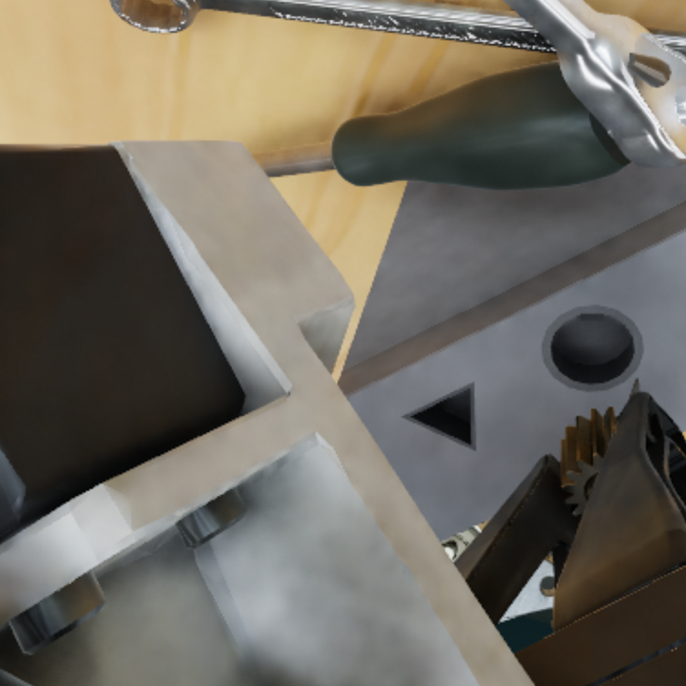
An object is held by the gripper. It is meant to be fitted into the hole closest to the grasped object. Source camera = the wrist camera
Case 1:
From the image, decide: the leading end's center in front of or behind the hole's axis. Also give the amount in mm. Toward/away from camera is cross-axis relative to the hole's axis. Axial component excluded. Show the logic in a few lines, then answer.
Leading end at [606, 442], hole at [592, 349]
Gap along the axis ≈ 36.5 mm
Pushed straight in, it lands at [599, 339]
Its miss has a component of 9.8 px toward the viewer
Scale that way ≈ 3.5 px/mm
Offset = 9.8 / 3.5 = 2.8 mm
Final answer: in front, 2.8 mm

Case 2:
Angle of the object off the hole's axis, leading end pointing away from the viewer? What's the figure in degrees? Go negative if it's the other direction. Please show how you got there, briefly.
If it were straight, the object would be seen about 40° from end-on
It's seen about 42° from end-on
Its back end leans 42 - 40 = 2° away from the viewer, so its leading end points toward the viewer
Final answer: -2
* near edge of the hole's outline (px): [590, 313]
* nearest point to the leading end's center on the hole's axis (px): [597, 454]
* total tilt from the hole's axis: 1°
